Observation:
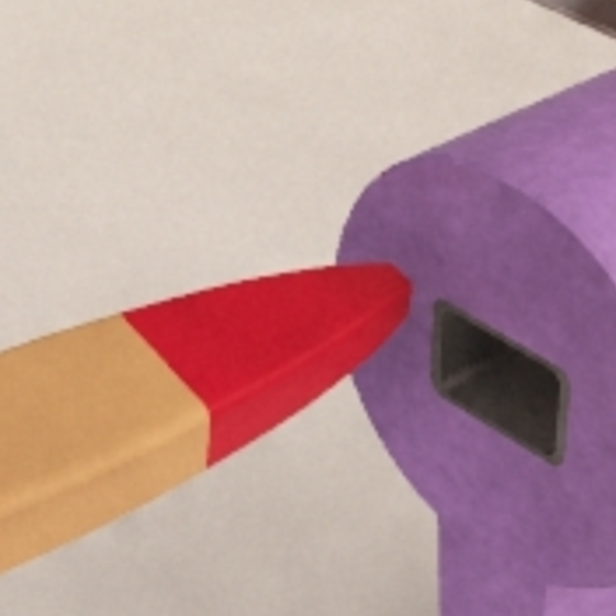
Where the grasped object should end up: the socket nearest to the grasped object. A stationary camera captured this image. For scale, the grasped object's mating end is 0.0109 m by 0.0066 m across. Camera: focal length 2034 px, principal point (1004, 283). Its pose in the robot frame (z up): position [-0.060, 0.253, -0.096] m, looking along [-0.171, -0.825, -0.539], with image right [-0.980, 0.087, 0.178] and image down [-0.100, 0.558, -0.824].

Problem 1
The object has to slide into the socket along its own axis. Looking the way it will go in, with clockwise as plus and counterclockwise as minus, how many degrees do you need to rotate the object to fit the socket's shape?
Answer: -11°
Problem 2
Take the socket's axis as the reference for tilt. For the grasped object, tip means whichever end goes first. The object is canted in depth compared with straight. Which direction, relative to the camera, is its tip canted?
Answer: Toward the camera
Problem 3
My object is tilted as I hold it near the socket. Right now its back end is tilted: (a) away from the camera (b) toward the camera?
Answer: a
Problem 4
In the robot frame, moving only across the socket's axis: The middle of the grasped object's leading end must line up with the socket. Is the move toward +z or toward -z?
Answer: -z
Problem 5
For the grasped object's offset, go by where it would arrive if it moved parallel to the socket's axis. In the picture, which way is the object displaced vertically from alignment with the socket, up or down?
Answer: Up
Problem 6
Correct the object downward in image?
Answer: Yes
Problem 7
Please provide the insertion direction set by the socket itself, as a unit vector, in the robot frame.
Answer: [-0.61, -0.79, 0.00]
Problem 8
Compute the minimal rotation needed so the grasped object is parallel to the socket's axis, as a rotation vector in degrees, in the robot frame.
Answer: [1, -1, 6]
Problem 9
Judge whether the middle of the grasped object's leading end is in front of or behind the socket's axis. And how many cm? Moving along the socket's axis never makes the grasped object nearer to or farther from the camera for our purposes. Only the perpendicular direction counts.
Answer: Behind, 0.04 cm
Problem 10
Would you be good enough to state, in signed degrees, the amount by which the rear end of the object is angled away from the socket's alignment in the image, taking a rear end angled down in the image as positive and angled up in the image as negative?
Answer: -3°
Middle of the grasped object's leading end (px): (398, 290)
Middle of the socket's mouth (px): (498, 382)
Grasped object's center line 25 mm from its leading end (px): (91, 421)
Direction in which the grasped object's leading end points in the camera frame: [0.63, -0.35, 0.69]
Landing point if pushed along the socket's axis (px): (432, 273)
